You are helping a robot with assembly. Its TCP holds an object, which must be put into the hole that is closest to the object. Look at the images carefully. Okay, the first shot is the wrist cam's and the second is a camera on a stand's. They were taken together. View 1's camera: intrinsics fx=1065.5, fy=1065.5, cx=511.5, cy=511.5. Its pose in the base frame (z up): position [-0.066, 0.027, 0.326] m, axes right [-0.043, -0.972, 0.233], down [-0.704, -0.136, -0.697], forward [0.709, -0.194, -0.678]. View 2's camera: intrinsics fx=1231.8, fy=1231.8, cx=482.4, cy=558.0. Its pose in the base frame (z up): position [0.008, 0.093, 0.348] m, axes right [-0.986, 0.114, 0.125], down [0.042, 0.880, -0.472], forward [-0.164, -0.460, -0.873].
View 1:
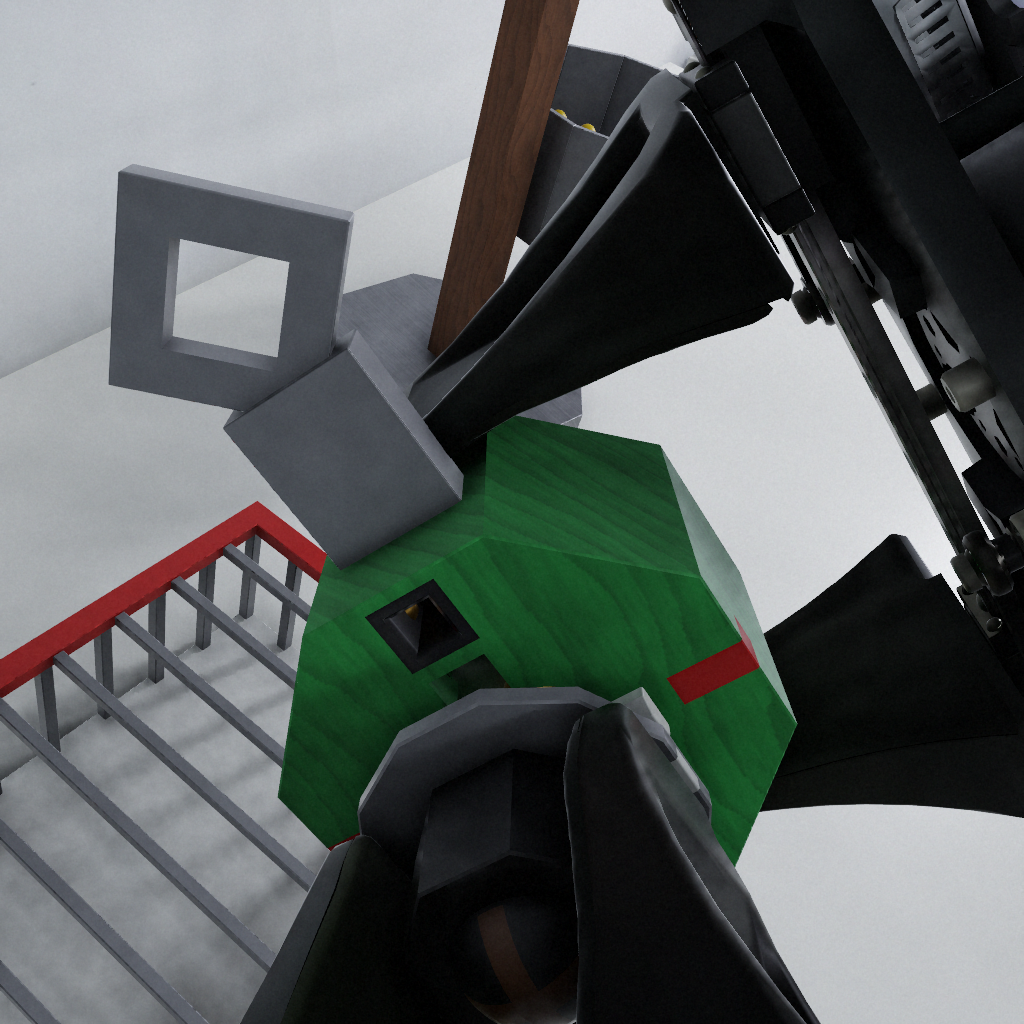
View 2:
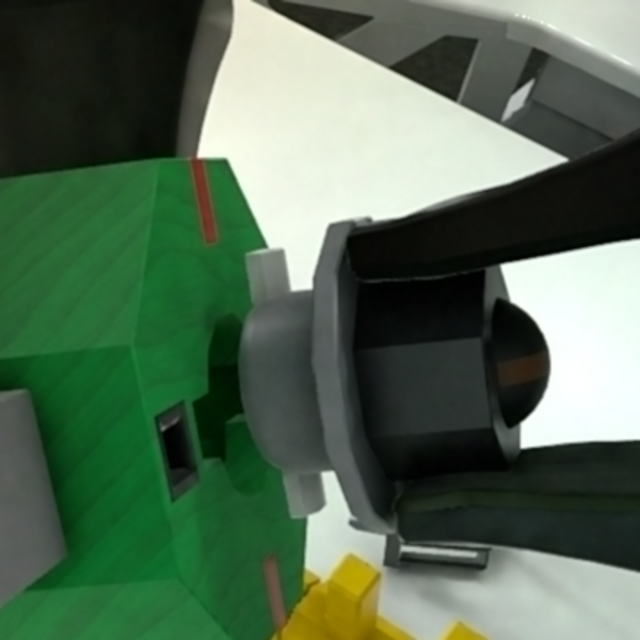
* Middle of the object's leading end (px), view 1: [535, 760]
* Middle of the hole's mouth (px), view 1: [532, 761]
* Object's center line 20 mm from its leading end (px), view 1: [534, 873]
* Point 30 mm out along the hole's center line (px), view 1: [539, 944]
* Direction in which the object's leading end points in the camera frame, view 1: [0.03, -0.42, 0.91]
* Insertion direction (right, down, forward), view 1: [-0.01, -0.47, 0.88]
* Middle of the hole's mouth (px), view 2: [240, 406]
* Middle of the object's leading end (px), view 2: [268, 386]
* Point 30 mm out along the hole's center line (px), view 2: [454, 384]
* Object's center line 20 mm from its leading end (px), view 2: [413, 372]
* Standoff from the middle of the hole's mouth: 5.8 mm
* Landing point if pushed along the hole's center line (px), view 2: [227, 390]
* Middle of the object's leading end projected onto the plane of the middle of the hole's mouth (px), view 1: [534, 730]
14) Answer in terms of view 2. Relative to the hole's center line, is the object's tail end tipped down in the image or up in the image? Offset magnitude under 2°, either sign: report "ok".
ok
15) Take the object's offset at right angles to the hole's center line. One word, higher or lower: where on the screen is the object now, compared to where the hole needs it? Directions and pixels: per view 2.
higher
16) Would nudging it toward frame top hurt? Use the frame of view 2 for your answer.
Yes
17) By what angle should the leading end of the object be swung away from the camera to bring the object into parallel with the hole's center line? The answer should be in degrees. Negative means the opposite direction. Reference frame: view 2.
-4
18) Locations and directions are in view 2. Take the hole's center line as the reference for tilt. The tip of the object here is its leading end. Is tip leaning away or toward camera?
away
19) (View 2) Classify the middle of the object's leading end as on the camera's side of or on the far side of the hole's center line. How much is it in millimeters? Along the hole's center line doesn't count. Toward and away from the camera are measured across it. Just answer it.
4.7 mm to the camera's side
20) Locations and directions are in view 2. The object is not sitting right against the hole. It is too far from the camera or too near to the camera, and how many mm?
Too near to the camera, by 4.7 mm.
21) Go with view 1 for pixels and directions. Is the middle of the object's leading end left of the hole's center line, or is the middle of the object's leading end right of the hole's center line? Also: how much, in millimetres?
0.4 mm right
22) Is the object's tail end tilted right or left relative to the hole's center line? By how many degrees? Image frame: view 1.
2° left
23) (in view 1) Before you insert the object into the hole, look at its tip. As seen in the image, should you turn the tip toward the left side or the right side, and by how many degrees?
The left side, 2 degrees
